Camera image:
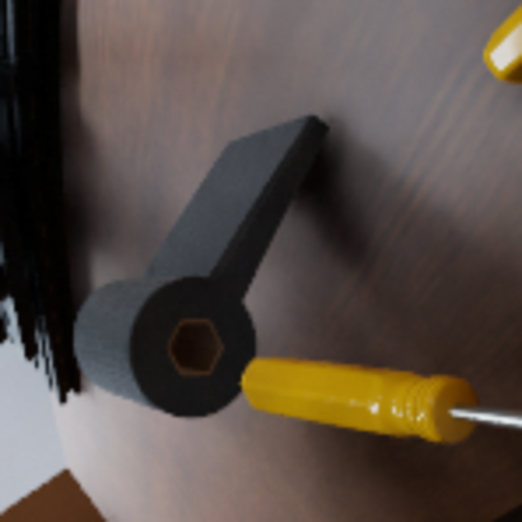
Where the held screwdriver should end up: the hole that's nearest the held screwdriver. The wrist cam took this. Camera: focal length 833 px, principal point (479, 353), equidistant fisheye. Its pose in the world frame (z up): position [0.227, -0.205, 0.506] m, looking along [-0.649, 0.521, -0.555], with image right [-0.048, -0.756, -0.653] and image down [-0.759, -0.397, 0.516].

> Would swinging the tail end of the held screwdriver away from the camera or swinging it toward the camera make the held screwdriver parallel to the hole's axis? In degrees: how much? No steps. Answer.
Toward, 1 deg
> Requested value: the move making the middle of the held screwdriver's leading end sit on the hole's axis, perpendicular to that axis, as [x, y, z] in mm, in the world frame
[4.4, 1.9, -1.1]
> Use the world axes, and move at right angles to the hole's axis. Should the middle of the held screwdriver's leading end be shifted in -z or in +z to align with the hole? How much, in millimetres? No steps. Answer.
-z, 1.1 mm
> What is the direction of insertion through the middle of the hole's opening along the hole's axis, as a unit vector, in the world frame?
[-0.40, 0.92, 0.00]
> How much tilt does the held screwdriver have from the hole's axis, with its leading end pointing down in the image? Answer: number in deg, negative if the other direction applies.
1
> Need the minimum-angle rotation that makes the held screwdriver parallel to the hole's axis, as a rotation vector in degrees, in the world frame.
[-1, -1, 0]
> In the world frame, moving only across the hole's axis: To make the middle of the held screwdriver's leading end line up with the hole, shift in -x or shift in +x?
+x
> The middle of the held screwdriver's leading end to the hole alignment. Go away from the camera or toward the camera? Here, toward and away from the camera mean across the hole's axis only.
Toward
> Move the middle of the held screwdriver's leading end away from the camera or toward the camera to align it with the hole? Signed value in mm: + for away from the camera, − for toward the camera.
-2.2
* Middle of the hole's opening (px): (195, 347)
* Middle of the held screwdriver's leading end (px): (260, 382)
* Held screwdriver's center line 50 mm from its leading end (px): (444, 409)
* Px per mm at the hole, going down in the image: 4.9
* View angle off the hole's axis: 23 deg
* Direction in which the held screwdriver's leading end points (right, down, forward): [-0.69, -0.04, 0.73]
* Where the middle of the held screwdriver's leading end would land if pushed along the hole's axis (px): (201, 370)
